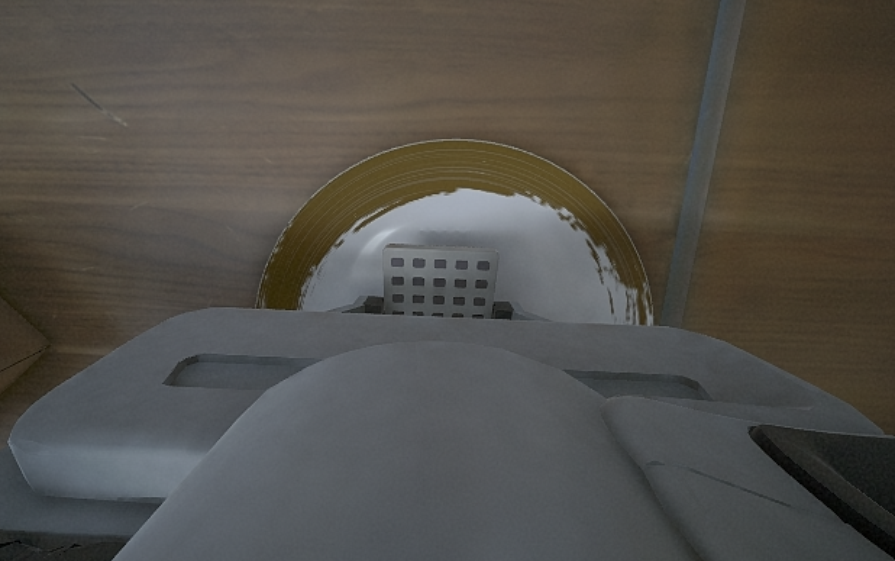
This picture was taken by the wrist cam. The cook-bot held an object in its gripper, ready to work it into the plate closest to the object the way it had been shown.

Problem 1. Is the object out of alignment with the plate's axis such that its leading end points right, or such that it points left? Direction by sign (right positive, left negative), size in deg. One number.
+2.2

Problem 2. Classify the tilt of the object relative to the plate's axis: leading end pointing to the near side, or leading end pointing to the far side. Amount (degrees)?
13.2 deg to the near side

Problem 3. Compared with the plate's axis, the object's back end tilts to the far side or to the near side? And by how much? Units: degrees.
13.2 deg to the far side
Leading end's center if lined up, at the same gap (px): [453, 367]

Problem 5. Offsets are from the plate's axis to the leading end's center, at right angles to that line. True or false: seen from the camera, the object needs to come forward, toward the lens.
False
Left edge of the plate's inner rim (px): [261, 367]
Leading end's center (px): [437, 313]
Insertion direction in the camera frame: [0.01, -0.21, 0.98]

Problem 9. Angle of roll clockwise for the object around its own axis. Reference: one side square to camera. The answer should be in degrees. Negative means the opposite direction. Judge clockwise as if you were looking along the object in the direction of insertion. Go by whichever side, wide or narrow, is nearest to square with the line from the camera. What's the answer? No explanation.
+1.0

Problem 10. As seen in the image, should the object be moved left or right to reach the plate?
Right

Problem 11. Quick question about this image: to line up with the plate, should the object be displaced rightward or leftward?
It should be displaced rightward.
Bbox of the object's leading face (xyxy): [385, 242, 496, 371]
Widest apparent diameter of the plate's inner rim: 391 px
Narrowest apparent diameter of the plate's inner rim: 368 px
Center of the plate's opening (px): [451, 352]
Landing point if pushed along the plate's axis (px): [437, 303]
